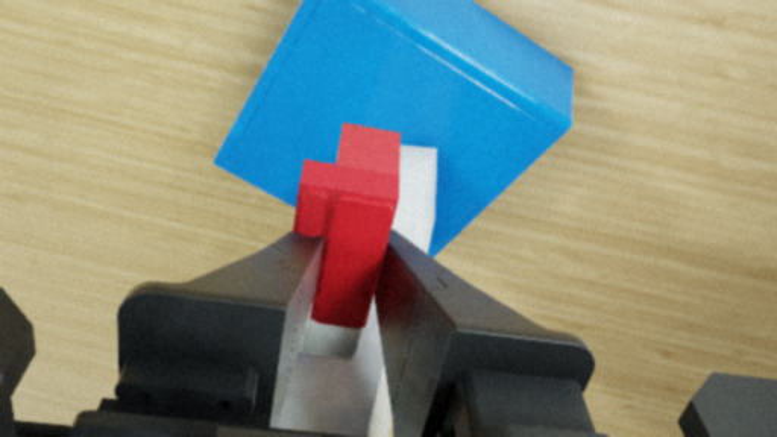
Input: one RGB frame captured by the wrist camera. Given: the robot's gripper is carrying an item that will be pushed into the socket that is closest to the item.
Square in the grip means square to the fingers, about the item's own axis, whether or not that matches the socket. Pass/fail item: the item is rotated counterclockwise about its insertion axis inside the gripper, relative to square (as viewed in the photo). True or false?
False

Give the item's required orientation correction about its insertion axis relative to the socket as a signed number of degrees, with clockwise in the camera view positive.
9°

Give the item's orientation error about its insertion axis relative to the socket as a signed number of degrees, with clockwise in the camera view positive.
-9°

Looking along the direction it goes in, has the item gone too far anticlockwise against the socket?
Yes

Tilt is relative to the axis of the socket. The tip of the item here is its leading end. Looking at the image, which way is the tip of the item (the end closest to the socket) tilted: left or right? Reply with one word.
left

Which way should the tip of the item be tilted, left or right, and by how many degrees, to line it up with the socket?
Right, 12 degrees

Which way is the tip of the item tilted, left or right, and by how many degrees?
Left, 12 degrees

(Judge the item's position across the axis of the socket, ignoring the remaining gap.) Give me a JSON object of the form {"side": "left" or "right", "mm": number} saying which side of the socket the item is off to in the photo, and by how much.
{"side": "right", "mm": 2.5}

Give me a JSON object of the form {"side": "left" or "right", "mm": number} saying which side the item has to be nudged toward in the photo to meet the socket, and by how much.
{"side": "left", "mm": 2.5}

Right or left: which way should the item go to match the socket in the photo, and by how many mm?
Left, 2.5 mm

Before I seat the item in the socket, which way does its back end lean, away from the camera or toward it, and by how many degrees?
Toward the camera, by 2 degrees.
